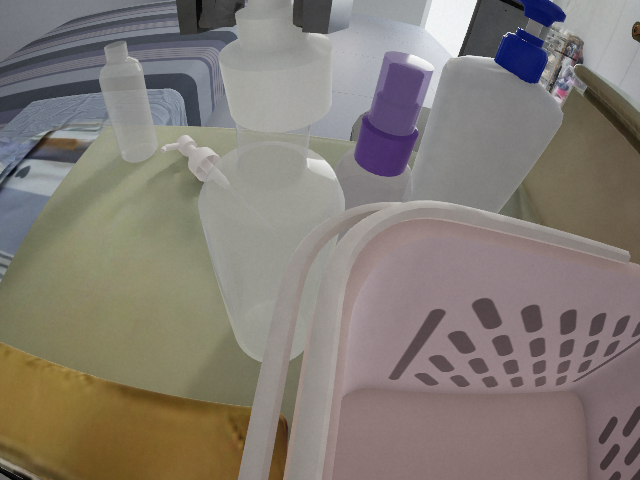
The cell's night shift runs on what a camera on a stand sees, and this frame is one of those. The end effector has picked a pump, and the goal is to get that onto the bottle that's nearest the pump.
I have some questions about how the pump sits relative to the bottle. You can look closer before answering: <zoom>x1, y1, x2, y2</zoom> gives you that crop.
<zoom>130, 20, 400, 290</zoom>
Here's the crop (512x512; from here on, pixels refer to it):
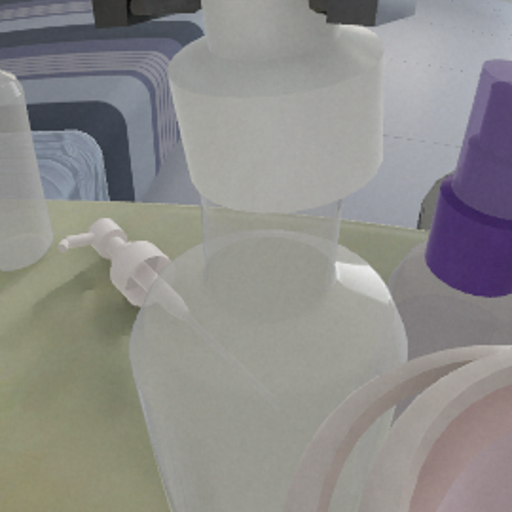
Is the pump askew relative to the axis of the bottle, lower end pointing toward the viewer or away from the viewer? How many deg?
away, 3°
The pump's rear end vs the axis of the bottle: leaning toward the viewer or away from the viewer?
toward
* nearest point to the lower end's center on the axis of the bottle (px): (273, 161)
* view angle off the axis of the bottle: 52°
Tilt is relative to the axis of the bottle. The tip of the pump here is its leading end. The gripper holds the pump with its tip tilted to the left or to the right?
The tip is tilted to the right.
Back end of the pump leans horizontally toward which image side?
Left
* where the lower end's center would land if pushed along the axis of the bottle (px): (280, 268)
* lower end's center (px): (285, 158)
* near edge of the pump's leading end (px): (284, 213)
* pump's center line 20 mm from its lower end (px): (275, 13)
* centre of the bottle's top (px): (269, 272)
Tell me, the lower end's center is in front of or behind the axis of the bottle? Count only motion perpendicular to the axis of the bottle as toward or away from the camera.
behind
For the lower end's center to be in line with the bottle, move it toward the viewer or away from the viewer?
toward
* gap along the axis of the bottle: 18.4 mm
